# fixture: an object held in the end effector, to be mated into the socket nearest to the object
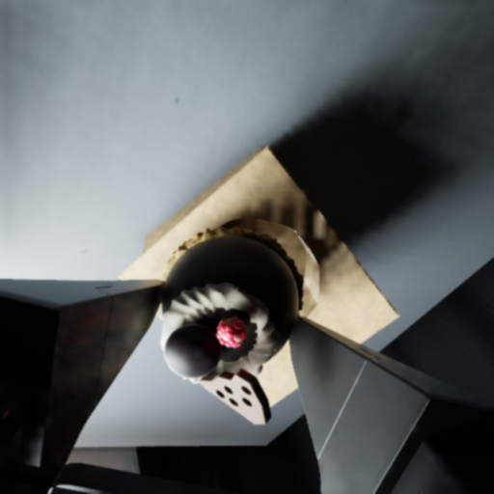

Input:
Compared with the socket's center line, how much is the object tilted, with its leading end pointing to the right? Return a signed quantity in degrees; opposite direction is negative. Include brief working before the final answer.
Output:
Leading end at (232, 294)
50 mm back along its center line: (224, 367)
If it were straight, that would be at (228, 361)
The difference has a component of 3.5 px to the left
At about 3.32 px/mm, that's 3.5 / 3.32 = 1.1 mm
Its back end leans asin(1.1 / 50) = 1° that way, so its leading end points to the right
Final answer: 1
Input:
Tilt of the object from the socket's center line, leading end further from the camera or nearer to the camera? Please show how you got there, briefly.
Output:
If it were straight, the object would be seen about 24° from end-on
It's seen about 26° from end-on
Its back end leans 26 - 24 = 2° further from the camera, so its leading end points nearer to the camera
Final answer: nearer
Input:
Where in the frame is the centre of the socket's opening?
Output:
(252, 287)
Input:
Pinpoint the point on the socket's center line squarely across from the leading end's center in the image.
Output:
(252, 291)
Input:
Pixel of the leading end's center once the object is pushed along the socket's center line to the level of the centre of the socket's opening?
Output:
(232, 289)
